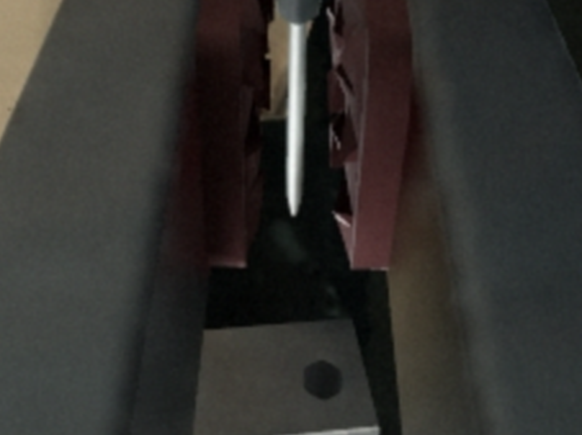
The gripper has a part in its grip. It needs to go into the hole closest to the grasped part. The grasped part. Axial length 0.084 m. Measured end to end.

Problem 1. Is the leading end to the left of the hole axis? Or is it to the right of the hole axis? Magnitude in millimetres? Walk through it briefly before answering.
Leading end at [294, 211], hole at [322, 379]
Gap along the axis ≈ 24.8 mm
Pushed straight in, it lands at [282, 348]
Its miss has a component of 43.3 px left
Scale that way ≈ 7.51 px/mm
Offset = 43.3 / 7.51 = 5.8 mm
So: 5.8 mm left
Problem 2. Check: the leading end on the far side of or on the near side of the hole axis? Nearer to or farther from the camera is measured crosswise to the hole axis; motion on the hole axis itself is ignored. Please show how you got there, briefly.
Leading end at [294, 211], hole at [322, 379]
Gap along the axis ≈ 24.8 mm
Pushed straight in, it lands at [282, 348]
Its miss has a component of 25.0 px to the far side
Scale that way ≈ 6.89 px/mm
Offset = 25.0 / 6.89 = 3.6 mm
So: Far side
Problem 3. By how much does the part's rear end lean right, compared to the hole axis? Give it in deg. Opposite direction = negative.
-2
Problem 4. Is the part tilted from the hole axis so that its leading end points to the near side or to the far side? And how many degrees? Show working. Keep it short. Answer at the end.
Leading end at [294, 211]
30 mm back along its center line: [297, 29]
If it were straight, that would be at [312, 4]
The difference has a component of 23.0 px to the near side
At about 5.12 px/mm, that's 23.0 / 5.12 = 4.5 mm
Its rear end leans asin(4.5 / 30) = 9° that way, so its leading end points to the far side
So: 9° to the far side
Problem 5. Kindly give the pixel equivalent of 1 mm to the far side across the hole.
7.1
